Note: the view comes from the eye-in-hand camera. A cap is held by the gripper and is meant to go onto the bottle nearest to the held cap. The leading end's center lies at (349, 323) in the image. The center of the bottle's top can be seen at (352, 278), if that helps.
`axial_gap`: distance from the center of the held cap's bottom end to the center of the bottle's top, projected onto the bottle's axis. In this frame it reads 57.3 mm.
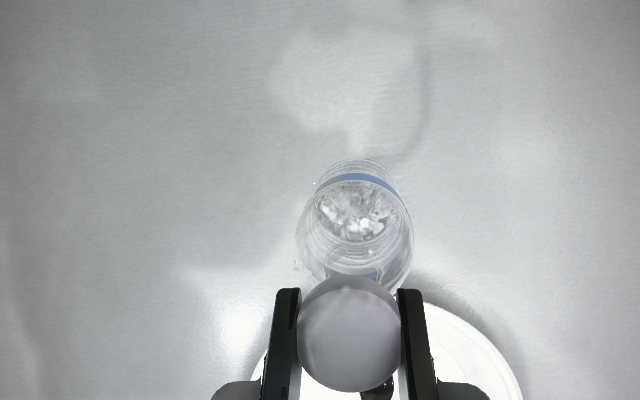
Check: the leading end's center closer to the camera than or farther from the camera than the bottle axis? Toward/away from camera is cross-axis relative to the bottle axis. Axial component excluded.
Closer
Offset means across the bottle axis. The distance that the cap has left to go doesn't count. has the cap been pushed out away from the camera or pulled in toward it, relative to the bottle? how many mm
pulled in toward the camera, 6.8 mm
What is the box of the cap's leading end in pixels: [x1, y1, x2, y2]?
[298, 273, 402, 371]
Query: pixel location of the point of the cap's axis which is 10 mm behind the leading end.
(349, 338)
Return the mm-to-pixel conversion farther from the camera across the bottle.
2.4
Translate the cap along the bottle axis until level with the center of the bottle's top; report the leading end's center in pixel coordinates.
(352, 262)
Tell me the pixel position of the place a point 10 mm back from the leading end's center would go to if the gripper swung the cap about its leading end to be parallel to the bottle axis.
(349, 339)
